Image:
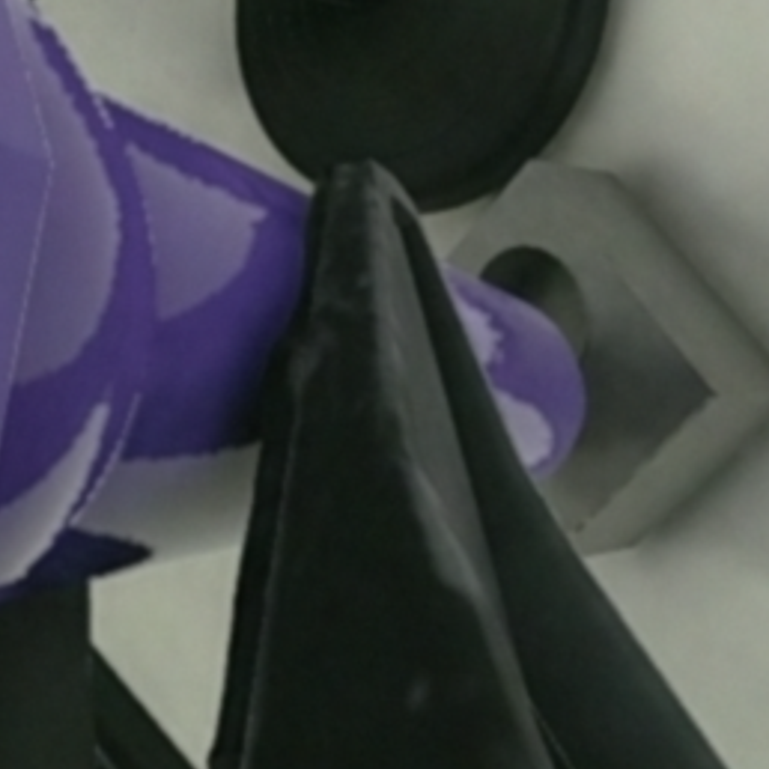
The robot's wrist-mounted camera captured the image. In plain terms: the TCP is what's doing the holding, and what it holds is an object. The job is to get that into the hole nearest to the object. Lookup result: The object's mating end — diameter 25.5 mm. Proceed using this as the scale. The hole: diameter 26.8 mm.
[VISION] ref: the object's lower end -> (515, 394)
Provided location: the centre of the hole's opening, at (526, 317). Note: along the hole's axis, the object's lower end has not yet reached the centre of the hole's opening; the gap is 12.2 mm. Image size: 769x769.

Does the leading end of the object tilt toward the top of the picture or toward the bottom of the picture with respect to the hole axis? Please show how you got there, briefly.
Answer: Leading end at (515, 394)
50 mm back along its center line: (440, 383)
If it were straight, that would be at (324, 403)
The difference has a component of 20.5 px toward the top of the picture
At about 7.06 px/mm, that's 20.5 / 7.06 = 2.9 mm
Its tail end leans asin(2.9 / 50) = 3° that way, so its leading end points toward the bottom of the picture
Answer: Down
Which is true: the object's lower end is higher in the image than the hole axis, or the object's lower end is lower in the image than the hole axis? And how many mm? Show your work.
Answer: Leading end at (515, 394), hole at (526, 317)
Gap along the axis ≈ 12.2 mm
Pushed straight in, it lands at (553, 392)
Its miss has a component of 76.1 px toward the bottom of the picture
Scale that way ≈ 5.59 px/mm
Offset = 76.1 / 5.59 = 13.6 mm
Answer: Lower, 13.6 mm
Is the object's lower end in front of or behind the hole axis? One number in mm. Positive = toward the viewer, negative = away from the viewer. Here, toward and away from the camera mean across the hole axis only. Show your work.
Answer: Leading end at (515, 394), hole at (526, 317)
Gap along the axis ≈ 12.2 mm
Pushed straight in, it lands at (553, 392)
Its miss has a component of 21.1 px toward the viewer
Scale that way ≈ 4.45 px/mm
Offset = 21.1 / 4.45 = 4.7 mm
Answer: 4.7
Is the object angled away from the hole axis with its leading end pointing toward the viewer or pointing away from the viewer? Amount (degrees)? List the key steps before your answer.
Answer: If it were straight, the object would be seen about 36° from end-on
It's seen about 12° from end-on
Its tail end leans 36 - 12 = 24° toward the viewer, so its leading end points away from the viewer
Answer: Away, 24°
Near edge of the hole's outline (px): (586, 314)
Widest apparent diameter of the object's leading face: 151 px
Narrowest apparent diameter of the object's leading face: 137 px
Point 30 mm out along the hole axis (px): (427, 315)
